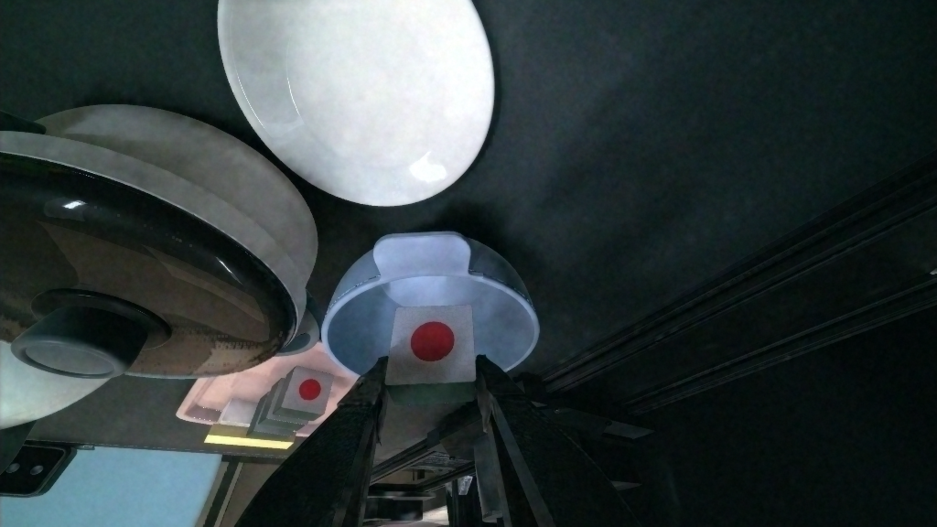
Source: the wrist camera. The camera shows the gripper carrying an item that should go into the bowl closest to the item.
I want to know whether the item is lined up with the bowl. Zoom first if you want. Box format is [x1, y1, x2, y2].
[140, 67, 600, 527]
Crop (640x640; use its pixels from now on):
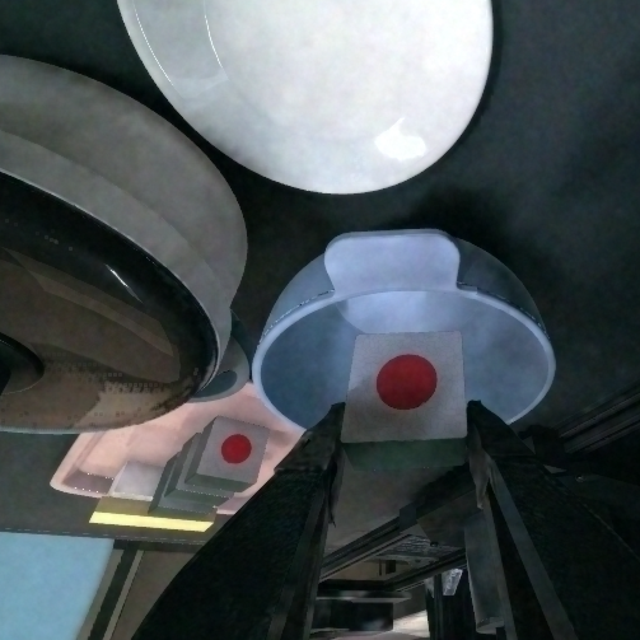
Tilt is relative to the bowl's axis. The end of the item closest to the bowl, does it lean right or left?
It leans right.
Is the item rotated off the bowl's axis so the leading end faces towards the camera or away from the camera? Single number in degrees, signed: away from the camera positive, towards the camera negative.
-1.1
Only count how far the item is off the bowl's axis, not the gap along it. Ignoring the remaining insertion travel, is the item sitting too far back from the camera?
No.
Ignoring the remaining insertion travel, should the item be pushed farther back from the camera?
Yes.
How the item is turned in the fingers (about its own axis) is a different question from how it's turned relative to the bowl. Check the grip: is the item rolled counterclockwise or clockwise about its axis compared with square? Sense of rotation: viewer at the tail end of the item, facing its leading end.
counterclockwise
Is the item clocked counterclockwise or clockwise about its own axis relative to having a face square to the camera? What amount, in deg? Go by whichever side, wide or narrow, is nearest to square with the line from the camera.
counterclockwise, 4.0°
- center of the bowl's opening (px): [411, 388]
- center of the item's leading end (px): [410, 350]
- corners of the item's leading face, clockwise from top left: [355, 334], [461, 330], [459, 364], [364, 368]
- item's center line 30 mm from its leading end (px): [408, 434]
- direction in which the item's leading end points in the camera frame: [-0.06, -0.72, 0.70]
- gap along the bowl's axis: 1 mm
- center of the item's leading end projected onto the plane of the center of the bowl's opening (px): [410, 346]
